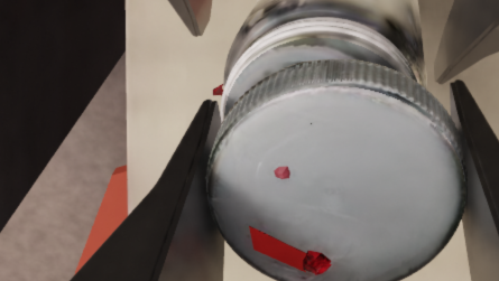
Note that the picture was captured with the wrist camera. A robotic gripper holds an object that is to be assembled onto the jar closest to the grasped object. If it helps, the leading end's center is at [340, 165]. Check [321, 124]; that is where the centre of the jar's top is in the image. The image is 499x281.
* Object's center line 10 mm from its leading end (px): [337, 196]
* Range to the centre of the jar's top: 17.9 cm
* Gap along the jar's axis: 14.2 mm
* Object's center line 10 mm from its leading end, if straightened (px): [337, 195]
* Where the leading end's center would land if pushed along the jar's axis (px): [342, 129]
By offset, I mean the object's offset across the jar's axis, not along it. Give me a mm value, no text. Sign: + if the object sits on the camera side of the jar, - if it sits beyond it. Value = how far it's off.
-0.9
